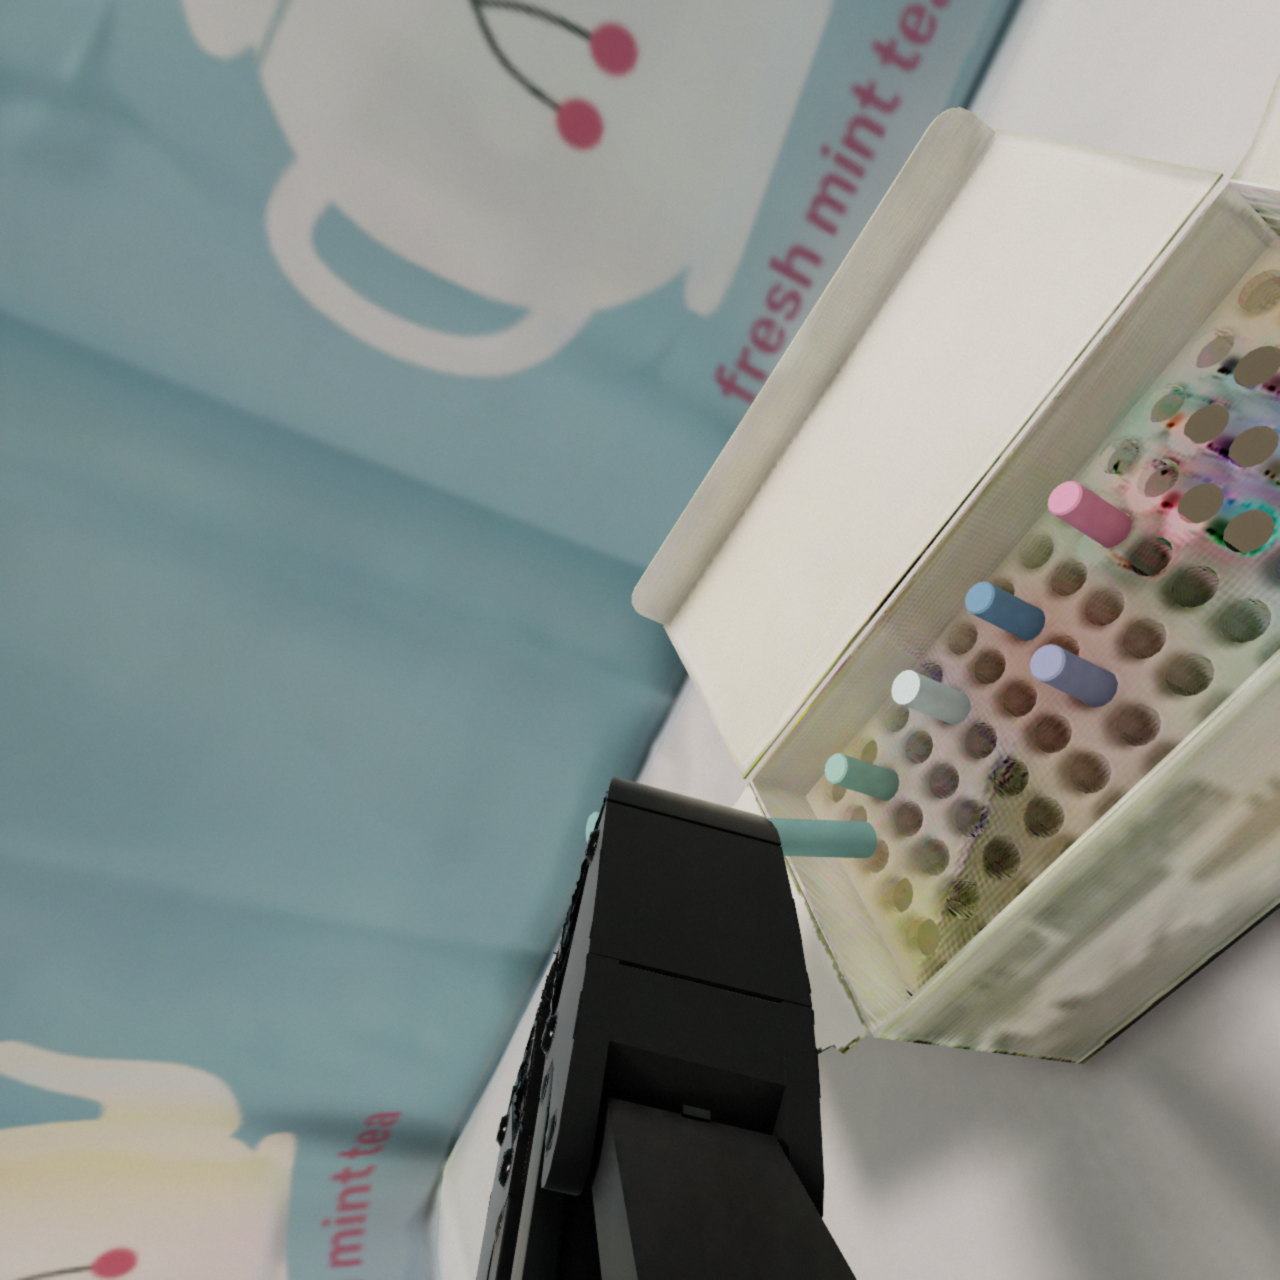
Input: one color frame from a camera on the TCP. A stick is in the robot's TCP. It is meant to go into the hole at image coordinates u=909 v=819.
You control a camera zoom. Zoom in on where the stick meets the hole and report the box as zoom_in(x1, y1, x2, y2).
zoom_in(730, 740, 940, 950)
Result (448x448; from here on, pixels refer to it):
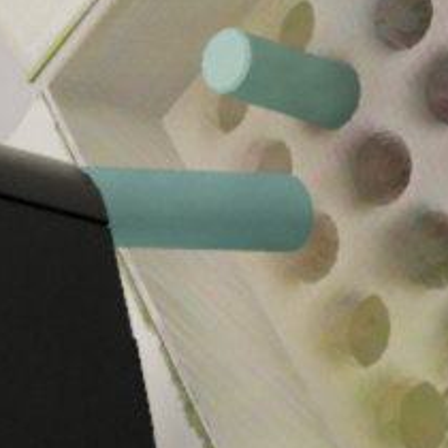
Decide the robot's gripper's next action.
Tilt the stick's back end 11 degrees up in the image and 4 degrees closer to the camera, pivoting on its leading end. Shift the stick 7.9 mm up in the image and 2.2 mm farther from the camera. Then push it straight in.
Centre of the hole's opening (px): (381, 168)
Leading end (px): (287, 212)
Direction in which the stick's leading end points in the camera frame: [0.90, 0.12, 0.42]
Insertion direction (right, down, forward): [0.83, 0.31, 0.47]
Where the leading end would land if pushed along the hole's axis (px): (380, 238)
